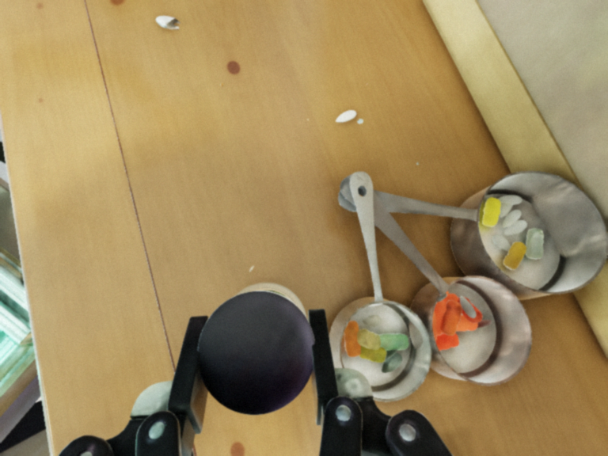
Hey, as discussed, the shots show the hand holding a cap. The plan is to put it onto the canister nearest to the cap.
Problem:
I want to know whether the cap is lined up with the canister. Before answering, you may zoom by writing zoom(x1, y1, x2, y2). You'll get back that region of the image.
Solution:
zoom(150, 200, 370, 420)
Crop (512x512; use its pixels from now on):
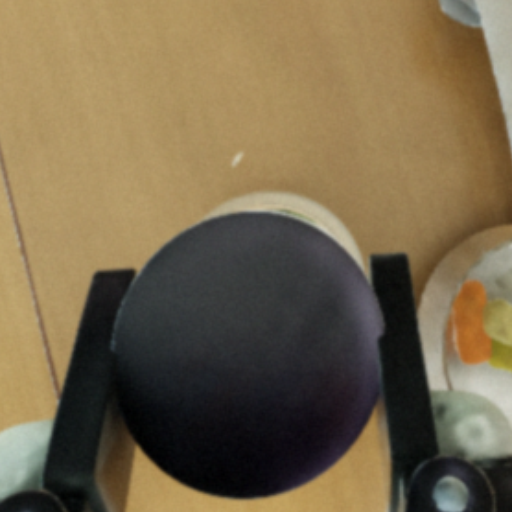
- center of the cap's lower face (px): [255, 337]
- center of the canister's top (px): [266, 292]
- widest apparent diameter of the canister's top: 208 px
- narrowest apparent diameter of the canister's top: 194 px
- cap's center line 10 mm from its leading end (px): [250, 348]
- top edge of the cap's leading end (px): [259, 209]
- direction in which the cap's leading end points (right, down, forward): [-0.05, 0.18, 0.98]
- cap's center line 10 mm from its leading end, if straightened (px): [252, 344]
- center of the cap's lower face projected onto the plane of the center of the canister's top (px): [259, 330]

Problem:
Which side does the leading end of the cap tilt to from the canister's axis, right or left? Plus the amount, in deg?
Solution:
2 degrees right

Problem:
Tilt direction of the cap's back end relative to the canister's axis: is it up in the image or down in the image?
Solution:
down

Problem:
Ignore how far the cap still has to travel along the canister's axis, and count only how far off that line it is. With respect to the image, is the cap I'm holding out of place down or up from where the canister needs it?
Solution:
down

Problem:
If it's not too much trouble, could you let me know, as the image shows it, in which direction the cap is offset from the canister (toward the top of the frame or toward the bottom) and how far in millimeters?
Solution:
Toward the bottom of the frame, 7.0 mm
